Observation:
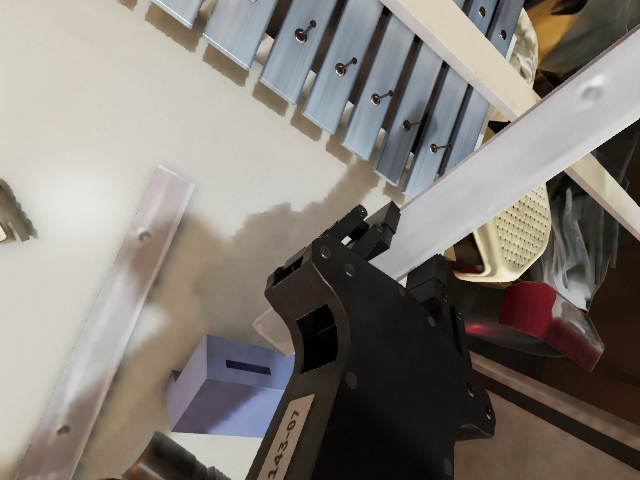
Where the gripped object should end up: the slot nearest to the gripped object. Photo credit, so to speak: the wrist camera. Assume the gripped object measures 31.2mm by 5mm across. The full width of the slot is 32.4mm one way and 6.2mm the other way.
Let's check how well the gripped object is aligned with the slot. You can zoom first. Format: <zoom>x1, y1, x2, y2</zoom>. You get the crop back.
<zoom>100, 120, 390, 410</zoom>
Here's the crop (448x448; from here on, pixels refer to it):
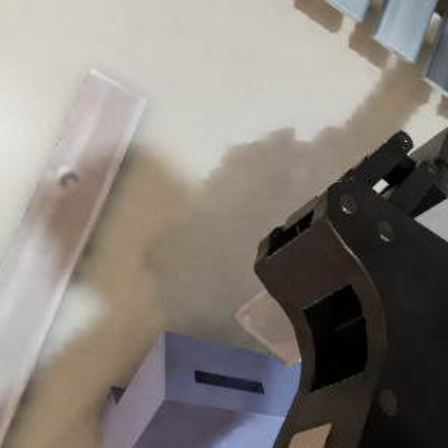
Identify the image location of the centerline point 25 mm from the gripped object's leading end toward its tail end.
[302, 311]
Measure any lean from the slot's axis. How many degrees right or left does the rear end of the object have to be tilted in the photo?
15° left.
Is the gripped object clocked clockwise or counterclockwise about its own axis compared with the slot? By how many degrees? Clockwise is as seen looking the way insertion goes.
24° clockwise
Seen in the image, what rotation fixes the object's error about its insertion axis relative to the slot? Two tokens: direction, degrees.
anticlockwise 24
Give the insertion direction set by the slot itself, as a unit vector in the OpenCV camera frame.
[-0.54, 0.79, 0.28]
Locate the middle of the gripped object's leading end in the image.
[261, 340]
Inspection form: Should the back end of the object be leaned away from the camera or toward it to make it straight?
The back end should be leaned 8° away from the camera.
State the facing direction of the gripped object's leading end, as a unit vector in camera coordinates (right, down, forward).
[-0.70, 0.58, 0.41]
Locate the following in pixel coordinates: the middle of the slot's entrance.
[230, 382]
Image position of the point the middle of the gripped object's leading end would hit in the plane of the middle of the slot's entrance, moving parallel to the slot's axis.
[231, 383]
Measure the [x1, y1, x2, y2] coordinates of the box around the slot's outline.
[194, 369, 264, 394]
